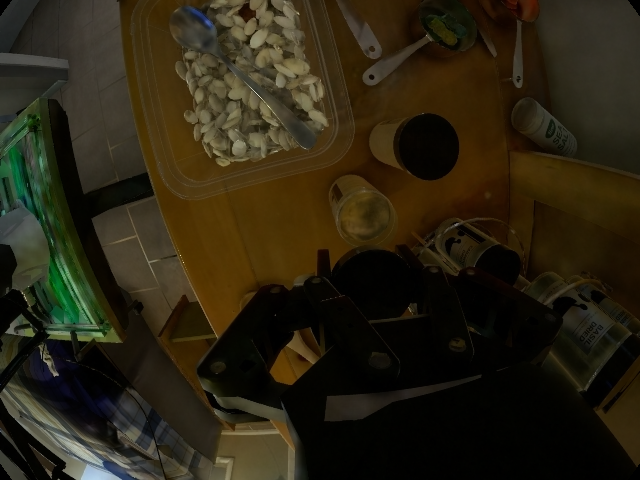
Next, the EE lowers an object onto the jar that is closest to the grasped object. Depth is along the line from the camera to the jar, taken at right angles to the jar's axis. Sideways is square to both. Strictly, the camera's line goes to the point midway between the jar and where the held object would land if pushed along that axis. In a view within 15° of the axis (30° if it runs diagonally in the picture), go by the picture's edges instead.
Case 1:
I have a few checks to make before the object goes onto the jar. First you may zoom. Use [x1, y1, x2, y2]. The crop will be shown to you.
[260, 130, 460, 330]
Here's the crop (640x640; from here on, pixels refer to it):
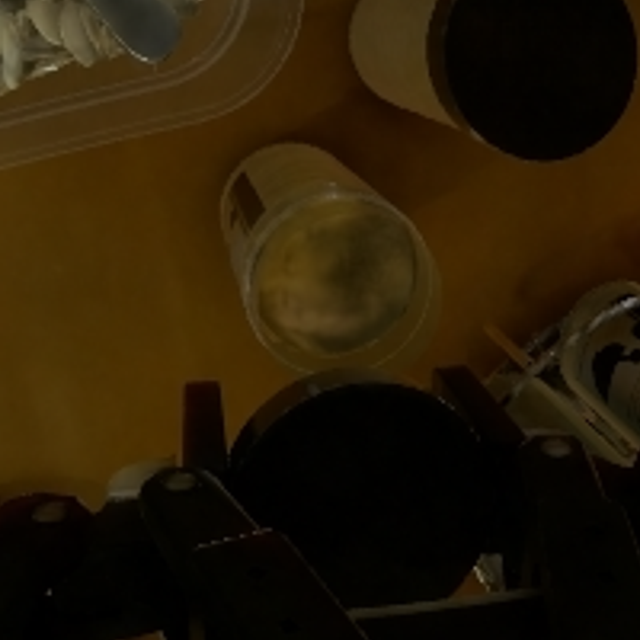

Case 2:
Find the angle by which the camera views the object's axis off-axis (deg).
24.3

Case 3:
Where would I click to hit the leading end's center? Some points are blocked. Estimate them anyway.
x=348, y=492

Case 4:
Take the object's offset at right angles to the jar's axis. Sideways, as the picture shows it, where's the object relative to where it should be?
Too far left

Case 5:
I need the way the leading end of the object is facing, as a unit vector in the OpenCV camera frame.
[-0.05, -0.19, 0.98]

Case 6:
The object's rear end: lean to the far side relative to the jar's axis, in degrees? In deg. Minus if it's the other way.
-9.6

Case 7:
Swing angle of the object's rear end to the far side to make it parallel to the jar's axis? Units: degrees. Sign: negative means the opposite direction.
+9.6

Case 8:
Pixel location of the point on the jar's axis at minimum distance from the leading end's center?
x=406, y=385

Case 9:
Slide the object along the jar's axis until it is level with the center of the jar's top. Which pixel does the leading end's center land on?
x=309, y=395

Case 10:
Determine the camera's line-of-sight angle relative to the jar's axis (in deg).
23.3

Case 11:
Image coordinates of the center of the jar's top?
x=352, y=306

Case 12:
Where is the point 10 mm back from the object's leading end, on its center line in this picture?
x=362, y=514

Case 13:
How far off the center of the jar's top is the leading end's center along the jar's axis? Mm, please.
39.7 mm

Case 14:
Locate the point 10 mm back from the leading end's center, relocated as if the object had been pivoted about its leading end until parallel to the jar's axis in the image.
x=361, y=524

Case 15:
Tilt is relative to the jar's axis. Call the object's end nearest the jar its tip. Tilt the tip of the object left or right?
Right

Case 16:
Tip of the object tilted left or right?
Left

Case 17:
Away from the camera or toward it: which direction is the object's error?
Away from the camera.

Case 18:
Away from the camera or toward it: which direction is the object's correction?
Toward the camera.
